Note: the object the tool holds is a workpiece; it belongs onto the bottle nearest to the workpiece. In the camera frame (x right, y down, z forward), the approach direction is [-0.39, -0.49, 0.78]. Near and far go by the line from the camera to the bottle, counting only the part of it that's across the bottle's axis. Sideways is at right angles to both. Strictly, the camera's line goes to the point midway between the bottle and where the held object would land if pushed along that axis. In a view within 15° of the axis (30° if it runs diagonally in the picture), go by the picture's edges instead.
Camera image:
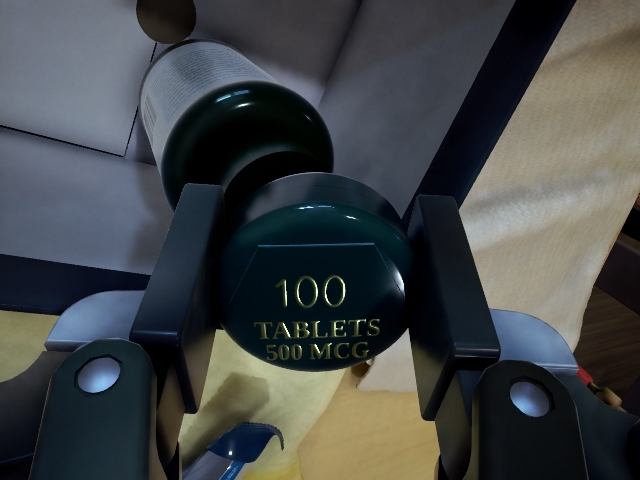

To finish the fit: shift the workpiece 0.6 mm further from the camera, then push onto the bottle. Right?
No. That move goes the wrong way. Swing the workpiece's back end 18 degrees to the right and 10 degrees further from the camera, pivoting on its leading end. Move the workpiece 0.6 mm nearer to the camera. Then slide it straight on.
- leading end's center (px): (315, 255)
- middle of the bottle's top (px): (281, 210)
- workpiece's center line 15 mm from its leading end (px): (317, 301)
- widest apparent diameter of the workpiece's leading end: 185 px
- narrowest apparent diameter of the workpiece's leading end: 154 px
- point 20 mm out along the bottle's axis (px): (311, 252)
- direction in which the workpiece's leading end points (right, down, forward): [-0.03, -0.53, 0.85]
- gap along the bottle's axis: 21.1 mm
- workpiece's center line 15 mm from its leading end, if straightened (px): (345, 297)
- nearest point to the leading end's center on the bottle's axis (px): (313, 254)
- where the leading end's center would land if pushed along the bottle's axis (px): (283, 211)
